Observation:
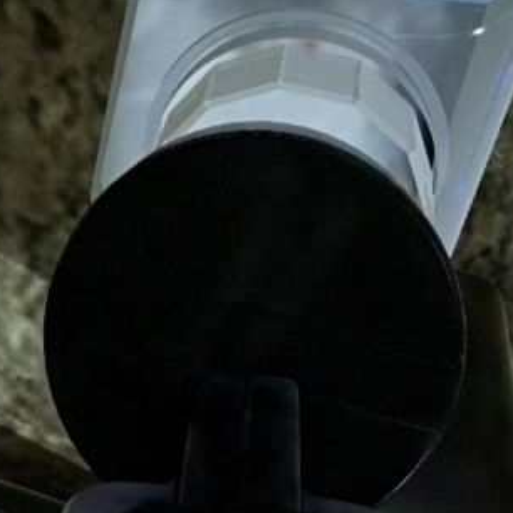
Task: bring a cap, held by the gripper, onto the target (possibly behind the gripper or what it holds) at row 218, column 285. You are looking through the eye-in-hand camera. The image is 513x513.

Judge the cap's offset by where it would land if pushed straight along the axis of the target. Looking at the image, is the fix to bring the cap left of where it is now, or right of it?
The fix is to bring it right.
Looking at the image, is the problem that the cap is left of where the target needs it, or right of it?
It's left of it.
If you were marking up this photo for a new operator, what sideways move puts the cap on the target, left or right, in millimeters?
Right, 2.2 mm
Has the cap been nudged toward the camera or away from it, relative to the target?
Toward it
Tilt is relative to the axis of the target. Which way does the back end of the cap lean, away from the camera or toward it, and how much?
Toward the camera, 20 degrees.
